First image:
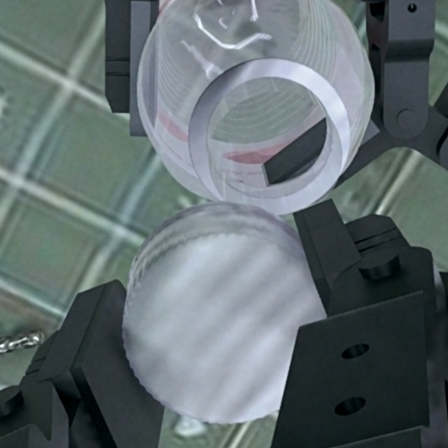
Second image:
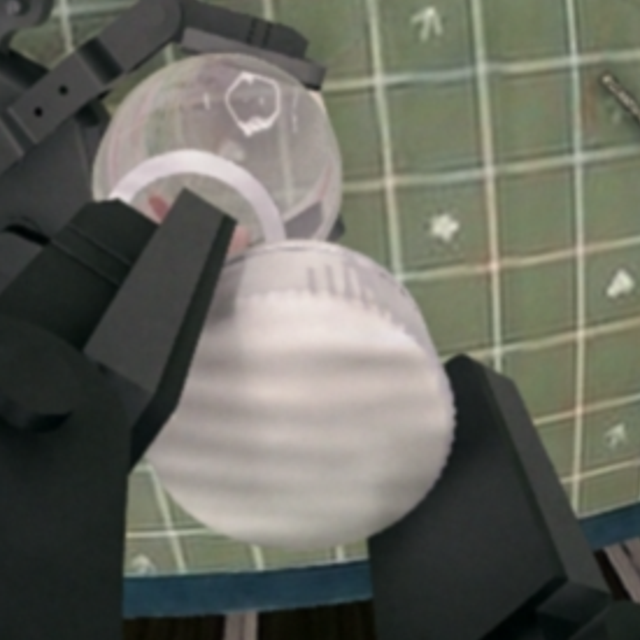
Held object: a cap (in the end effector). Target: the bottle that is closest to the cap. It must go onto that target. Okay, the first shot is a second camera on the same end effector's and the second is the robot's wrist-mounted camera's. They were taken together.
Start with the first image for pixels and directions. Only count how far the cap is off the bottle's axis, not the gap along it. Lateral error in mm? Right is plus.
-13.0 mm
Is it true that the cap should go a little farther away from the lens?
No
